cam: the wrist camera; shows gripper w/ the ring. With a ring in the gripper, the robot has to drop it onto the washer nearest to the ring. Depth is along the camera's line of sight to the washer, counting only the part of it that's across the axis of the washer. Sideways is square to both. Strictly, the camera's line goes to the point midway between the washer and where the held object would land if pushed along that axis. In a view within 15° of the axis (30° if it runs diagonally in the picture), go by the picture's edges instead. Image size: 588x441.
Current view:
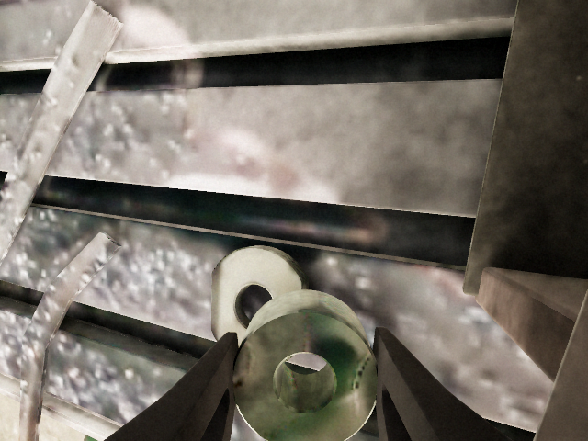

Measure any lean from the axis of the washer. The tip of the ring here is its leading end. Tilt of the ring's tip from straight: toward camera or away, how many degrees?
Away, 15°
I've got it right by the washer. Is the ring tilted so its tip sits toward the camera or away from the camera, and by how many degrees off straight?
Tip away from the camera, 15°
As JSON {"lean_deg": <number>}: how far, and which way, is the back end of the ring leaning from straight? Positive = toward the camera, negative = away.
{"lean_deg": 15}
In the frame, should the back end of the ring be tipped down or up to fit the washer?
up
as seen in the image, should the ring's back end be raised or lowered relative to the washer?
it should be raised.
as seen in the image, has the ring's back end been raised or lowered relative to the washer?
it's been lowered.
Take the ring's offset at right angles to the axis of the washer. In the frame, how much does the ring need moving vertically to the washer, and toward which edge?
21.7 mm, toward the top edge
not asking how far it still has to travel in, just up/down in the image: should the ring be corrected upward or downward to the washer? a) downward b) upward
b
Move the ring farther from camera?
Yes
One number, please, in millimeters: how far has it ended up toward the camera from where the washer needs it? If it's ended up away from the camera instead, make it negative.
+16.5 mm
